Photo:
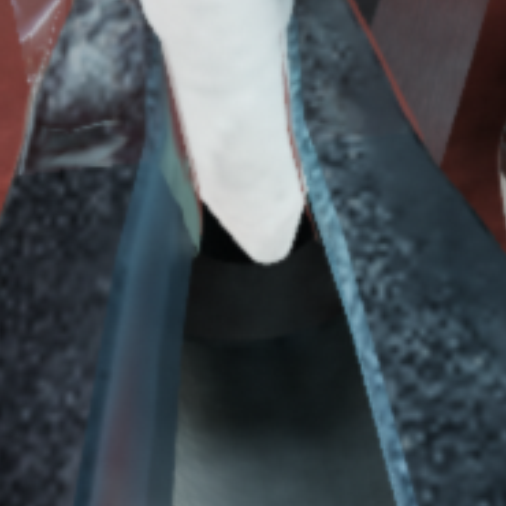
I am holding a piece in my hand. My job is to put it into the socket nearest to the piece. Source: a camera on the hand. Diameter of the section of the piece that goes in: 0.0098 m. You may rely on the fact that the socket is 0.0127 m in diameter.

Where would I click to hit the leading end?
x=268, y=243
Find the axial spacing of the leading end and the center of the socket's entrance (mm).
2.4
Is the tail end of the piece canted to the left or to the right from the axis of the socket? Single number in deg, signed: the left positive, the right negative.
0
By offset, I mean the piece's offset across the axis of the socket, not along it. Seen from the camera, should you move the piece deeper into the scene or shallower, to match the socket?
Deeper
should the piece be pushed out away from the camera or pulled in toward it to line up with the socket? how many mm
pushed out away from the camera, 6.5 mm
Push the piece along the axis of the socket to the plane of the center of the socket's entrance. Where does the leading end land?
x=272, y=261
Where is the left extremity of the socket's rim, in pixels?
x=170, y=212
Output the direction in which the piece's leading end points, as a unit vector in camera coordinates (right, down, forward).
[0.16, 0.70, 0.70]
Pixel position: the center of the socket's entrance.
x=251, y=194
